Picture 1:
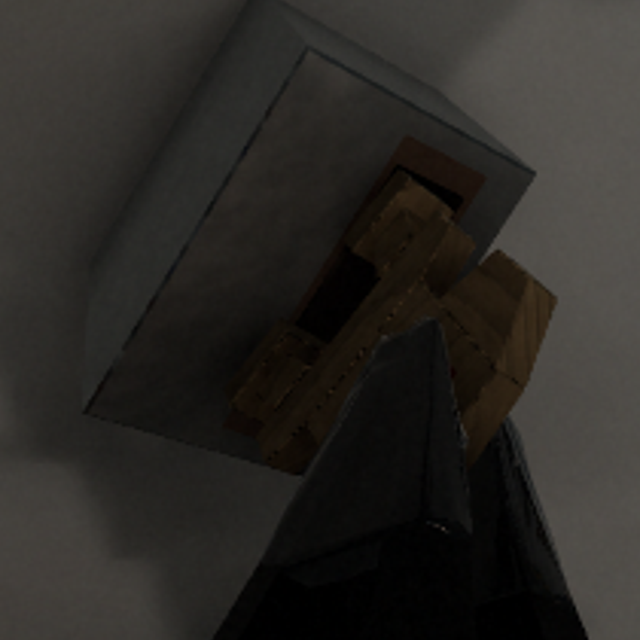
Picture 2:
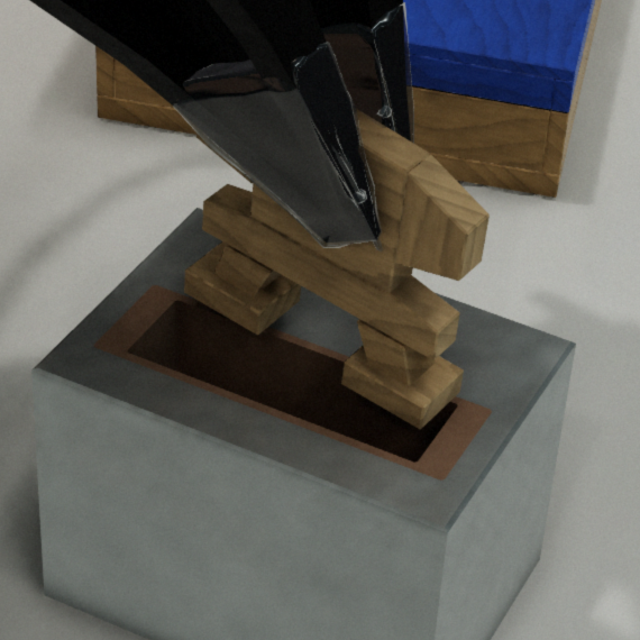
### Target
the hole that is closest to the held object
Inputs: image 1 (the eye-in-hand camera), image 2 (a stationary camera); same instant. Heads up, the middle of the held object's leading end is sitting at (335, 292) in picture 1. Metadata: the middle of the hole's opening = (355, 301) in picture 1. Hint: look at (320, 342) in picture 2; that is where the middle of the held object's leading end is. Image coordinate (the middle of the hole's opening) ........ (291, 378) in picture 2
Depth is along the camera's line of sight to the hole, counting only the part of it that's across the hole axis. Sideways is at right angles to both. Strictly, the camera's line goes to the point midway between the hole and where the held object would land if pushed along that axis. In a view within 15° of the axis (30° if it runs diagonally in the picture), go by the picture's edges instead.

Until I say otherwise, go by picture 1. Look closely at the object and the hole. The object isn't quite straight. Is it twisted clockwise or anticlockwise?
clockwise
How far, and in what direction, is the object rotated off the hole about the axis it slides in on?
9.1 degrees clockwise
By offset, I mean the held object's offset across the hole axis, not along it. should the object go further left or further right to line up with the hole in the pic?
further right
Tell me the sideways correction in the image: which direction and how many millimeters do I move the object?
Right, 2 mm
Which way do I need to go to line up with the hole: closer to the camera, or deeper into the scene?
Deeper into the scene.
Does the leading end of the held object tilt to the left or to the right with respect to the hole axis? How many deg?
left, 4.1°
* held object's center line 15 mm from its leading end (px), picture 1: (365, 340)
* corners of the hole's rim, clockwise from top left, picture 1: (397, 163), (465, 198), (317, 429), (243, 405)
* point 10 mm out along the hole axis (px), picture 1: (371, 333)
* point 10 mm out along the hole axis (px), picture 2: (294, 328)
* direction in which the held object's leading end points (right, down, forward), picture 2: [-0.13, 0.72, 0.68]
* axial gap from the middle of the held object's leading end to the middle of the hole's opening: 3 mm
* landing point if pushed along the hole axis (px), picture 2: (319, 358)
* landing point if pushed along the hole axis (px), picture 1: (330, 281)
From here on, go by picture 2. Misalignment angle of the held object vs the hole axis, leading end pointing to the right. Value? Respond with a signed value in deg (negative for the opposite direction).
-1.8
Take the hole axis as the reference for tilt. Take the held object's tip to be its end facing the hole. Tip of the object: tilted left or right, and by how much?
Left by 1.8°
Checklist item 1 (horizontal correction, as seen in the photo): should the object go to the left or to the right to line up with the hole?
Left
